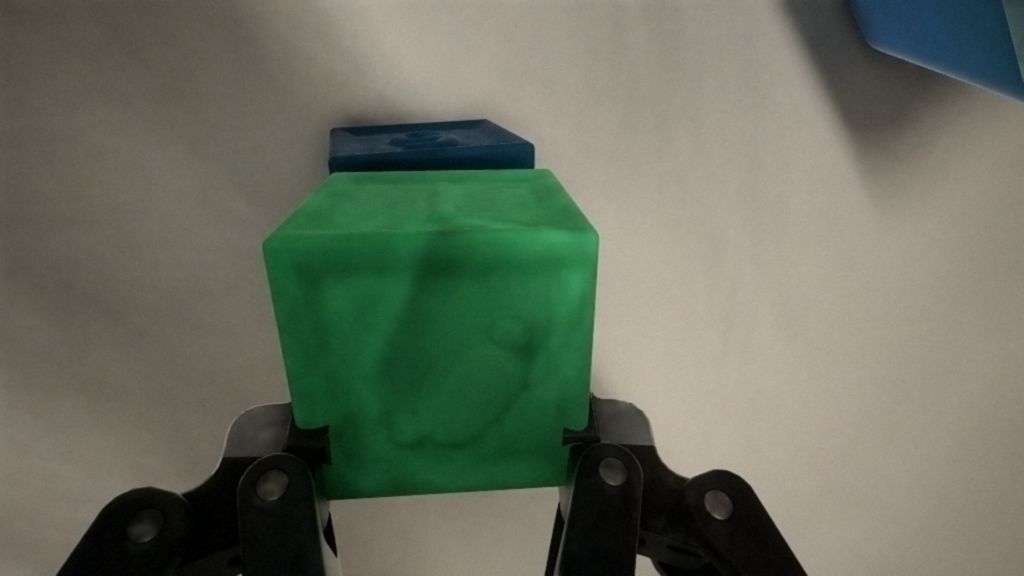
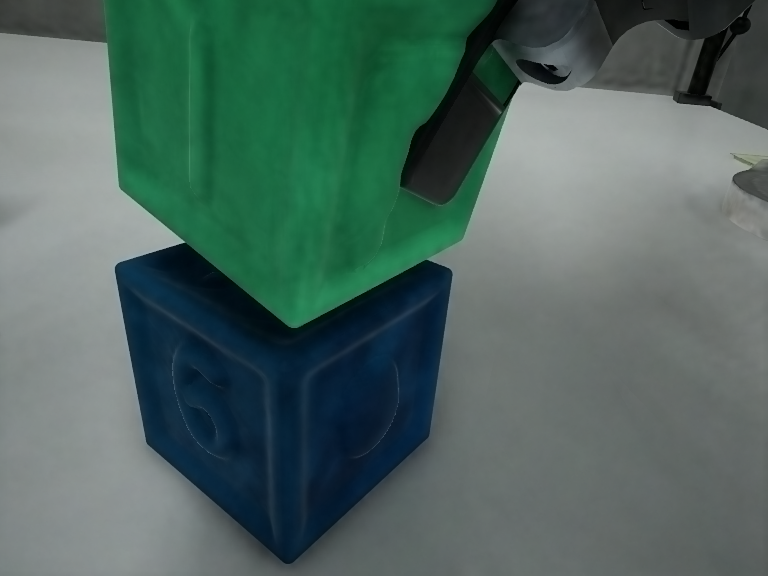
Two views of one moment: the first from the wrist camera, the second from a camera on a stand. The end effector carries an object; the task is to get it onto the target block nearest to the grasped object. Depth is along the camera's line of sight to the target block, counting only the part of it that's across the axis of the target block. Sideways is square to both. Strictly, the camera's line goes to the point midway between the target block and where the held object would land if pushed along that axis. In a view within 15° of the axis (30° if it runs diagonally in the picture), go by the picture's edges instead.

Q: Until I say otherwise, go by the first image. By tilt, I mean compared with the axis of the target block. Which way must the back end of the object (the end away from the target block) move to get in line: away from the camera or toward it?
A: Away from the camera
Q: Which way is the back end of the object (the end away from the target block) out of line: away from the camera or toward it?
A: Toward it
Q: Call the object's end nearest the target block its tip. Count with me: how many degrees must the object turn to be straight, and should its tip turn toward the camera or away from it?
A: 5.4 degrees, toward the camera.
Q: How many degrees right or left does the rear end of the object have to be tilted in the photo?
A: 10.3° right.
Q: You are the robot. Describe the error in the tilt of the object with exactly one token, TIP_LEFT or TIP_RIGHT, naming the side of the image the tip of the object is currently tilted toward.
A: TIP_RIGHT
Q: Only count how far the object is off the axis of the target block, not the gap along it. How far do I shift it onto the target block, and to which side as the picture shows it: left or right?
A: 1.4 mm to the right
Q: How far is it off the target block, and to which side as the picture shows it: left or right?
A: 1.4 mm to the left
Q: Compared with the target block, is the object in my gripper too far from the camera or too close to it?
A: It's too far from the camera.
